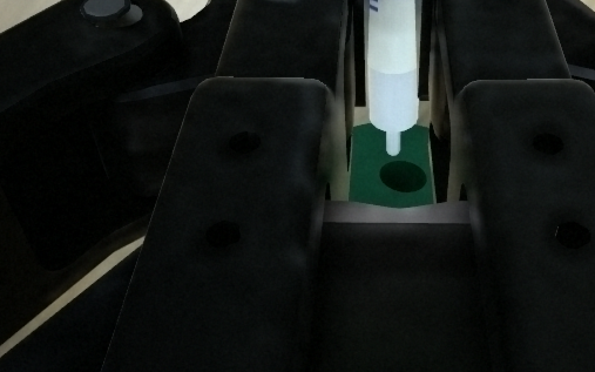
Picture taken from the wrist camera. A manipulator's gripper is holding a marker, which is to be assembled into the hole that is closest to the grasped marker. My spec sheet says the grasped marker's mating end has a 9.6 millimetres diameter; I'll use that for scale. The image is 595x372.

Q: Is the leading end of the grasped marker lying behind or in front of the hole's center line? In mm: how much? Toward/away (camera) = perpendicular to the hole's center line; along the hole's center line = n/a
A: In front, 2 mm
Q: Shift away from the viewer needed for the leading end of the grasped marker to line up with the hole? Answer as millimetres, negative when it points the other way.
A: +2
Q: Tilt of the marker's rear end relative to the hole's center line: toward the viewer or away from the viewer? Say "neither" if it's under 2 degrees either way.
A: Toward
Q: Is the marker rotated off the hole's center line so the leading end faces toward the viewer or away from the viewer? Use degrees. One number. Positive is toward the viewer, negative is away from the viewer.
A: -6
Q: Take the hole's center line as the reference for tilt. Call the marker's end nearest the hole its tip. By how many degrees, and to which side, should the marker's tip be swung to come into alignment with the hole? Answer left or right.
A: 7 degrees, left
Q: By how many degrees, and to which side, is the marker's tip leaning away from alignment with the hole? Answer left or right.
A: 7 degrees, right
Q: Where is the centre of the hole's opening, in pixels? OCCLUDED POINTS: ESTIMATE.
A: (403, 176)
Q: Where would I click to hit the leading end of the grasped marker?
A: (393, 154)
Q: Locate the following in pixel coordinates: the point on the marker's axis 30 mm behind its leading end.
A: (394, 34)
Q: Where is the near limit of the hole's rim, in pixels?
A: (400, 191)
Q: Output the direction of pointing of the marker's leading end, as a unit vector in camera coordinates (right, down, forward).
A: [-0.01, 0.76, 0.65]
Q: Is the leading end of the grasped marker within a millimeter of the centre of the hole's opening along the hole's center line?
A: No
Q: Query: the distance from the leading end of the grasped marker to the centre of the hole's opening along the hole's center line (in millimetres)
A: 7 mm
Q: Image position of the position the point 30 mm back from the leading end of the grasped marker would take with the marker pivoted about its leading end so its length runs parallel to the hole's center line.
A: (414, 28)
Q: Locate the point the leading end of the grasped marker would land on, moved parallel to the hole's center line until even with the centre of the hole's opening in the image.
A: (388, 179)
